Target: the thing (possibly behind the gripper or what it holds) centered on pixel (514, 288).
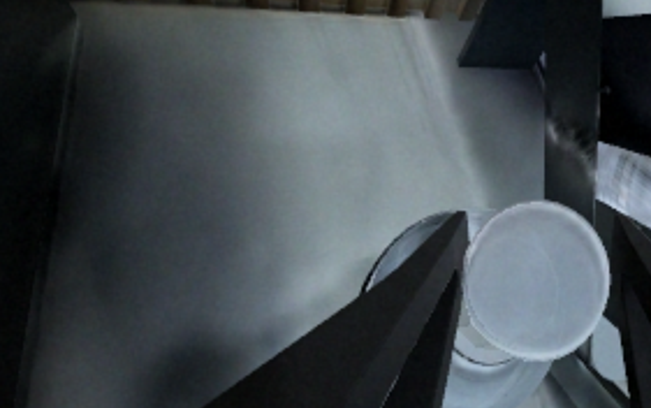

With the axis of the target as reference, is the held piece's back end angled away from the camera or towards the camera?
towards

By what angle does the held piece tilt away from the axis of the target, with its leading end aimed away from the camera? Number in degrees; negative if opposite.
24

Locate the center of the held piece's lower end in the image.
[538, 279]

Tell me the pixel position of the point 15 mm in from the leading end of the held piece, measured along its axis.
[539, 273]

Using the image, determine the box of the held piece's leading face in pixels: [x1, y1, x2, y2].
[468, 211, 606, 361]

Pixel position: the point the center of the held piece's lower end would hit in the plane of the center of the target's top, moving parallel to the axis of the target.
[513, 288]
